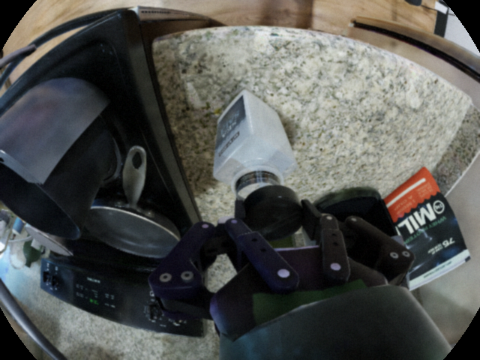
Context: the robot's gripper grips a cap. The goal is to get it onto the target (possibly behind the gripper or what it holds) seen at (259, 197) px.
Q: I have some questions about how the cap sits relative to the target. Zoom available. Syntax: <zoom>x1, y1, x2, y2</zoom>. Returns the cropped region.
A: <zoom>200, 130, 340, 270</zoom>
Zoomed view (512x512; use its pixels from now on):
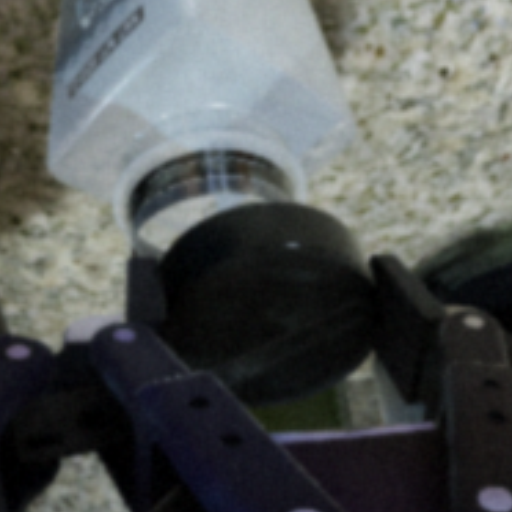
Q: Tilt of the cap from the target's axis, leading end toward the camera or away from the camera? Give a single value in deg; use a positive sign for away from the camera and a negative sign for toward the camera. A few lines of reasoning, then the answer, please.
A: If it were straight, the cap would be seen about 58° from end-on
It's seen about 45° from end-on
Its back end leans 58 - 45 = 13° toward the camera, so its leading end points away from the camera
Final answer: 13
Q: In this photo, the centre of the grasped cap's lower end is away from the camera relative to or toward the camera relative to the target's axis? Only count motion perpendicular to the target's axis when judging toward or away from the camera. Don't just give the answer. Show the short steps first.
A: Leading end at [261, 285], target at [216, 248]
Gap along the axis ≈ 15.6 mm
Pushed straight on, it lands at [252, 236]
Its miss has a component of 5.8 px toward the camera
Scale that way ≈ 2.17 px/mm
Offset = 5.8 / 2.17 = 2.7 mm
Final answer: toward
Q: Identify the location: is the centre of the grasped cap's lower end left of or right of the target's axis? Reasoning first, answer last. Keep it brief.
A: Leading end at [261, 285], target at [216, 248]
Gap along the axis ≈ 15.6 mm
Pushed straight on, it lands at [252, 236]
Its miss has a component of 37.5 px right
Scale that way ≈ 3.72 px/mm
Offset = 37.5 / 3.72 = 10.1 mm
Final answer: right
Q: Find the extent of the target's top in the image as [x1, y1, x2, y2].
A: [125, 188, 305, 296]
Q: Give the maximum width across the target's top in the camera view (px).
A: 180 px
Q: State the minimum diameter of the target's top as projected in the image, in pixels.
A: 104 px
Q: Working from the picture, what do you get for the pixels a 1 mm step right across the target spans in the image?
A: 3.7
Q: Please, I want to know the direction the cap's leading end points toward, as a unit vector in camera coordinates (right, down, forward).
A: [-0.01, -0.58, 0.82]
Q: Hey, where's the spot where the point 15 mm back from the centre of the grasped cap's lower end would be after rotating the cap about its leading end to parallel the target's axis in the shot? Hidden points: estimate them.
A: [269, 336]
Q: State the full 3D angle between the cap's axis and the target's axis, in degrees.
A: 13°
